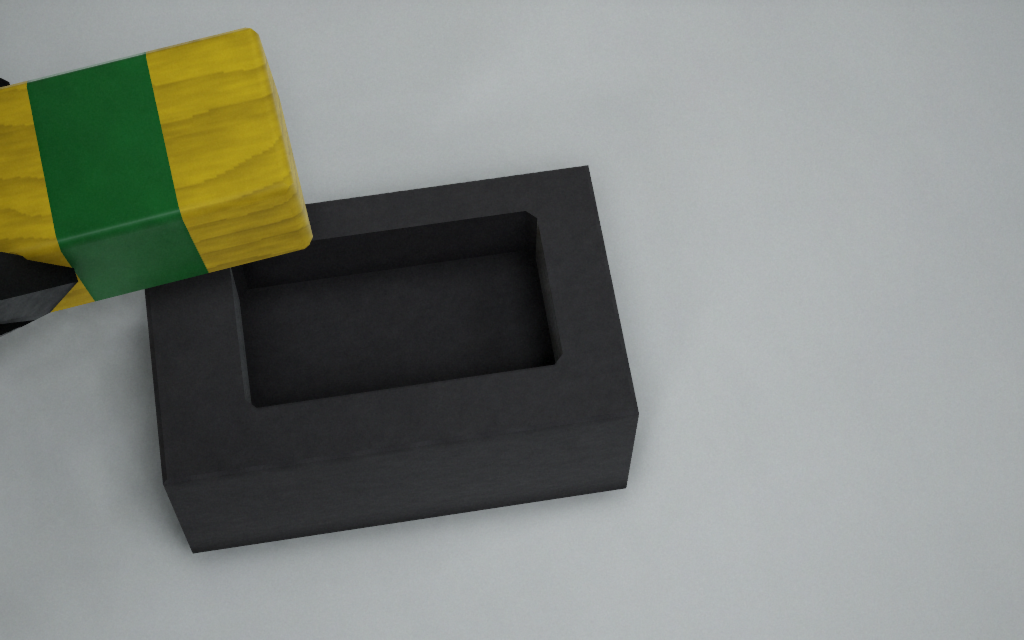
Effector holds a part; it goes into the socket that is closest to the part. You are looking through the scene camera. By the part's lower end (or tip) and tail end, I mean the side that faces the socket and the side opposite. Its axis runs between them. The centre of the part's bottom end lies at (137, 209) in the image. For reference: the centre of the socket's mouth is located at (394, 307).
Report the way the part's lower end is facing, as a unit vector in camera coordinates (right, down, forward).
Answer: [0.03, 0.33, 0.94]
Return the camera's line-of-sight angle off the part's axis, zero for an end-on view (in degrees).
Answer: 26
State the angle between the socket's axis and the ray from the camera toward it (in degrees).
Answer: 26
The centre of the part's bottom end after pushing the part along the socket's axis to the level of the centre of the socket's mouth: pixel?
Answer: (159, 276)
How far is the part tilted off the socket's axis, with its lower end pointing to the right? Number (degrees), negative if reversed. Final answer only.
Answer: +4
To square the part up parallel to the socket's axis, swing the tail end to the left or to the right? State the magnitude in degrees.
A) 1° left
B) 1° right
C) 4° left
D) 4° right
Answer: D
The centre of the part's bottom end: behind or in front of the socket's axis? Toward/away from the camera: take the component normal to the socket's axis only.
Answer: Behind
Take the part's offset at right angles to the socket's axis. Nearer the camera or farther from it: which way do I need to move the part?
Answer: Nearer the camera.
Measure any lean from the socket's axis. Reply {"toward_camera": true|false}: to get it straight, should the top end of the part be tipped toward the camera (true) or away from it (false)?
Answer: {"toward_camera": false}
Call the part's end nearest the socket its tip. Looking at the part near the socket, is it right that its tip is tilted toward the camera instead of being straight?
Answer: No
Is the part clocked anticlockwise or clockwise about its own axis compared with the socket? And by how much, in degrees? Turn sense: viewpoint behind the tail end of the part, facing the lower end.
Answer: 5° anticlockwise
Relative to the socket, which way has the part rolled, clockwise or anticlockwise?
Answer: Anticlockwise
